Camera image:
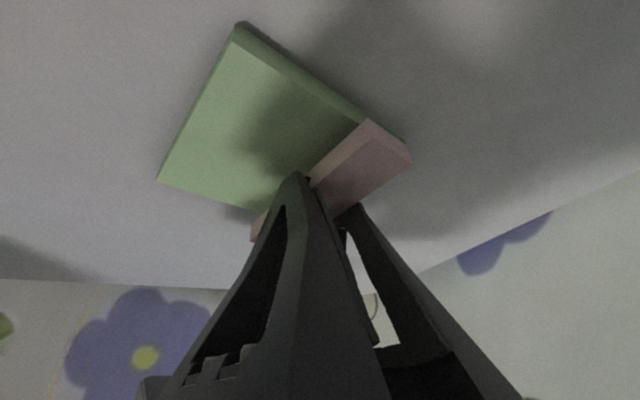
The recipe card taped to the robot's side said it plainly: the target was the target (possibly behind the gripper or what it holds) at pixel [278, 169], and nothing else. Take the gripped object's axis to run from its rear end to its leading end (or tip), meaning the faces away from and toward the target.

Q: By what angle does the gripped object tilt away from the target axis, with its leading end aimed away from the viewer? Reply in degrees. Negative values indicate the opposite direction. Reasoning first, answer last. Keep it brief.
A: Leading end at [316, 191]
10 mm back along its center line: [317, 211]
If it were straight, that would be at [317, 212]
The difference has a component of 1.1 px toward the viewer
At about 1.25 px/mm, that's 1.1 / 1.25 = 0.9 mm
Its rear end leans asin(0.9 / 10) = 5° that way, so its leading end points away from the viewer
Answer: 5
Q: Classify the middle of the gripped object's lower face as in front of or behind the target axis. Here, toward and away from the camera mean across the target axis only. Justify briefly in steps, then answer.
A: Leading end at [316, 191], target at [278, 169]
Gap along the axis ≈ 9.3 mm
Pushed straight on, it lands at [316, 172]
Its miss has a component of 3.2 px away from the viewer
Scale that way ≈ 1.44 px/mm
Offset = 3.2 / 1.44 = 2.2 mm
Answer: Behind
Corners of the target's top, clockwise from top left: [230, 39], [411, 156], [299, 226], [154, 181]
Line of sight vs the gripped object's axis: 52°
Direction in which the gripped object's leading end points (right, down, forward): [-0.05, -0.80, 0.59]
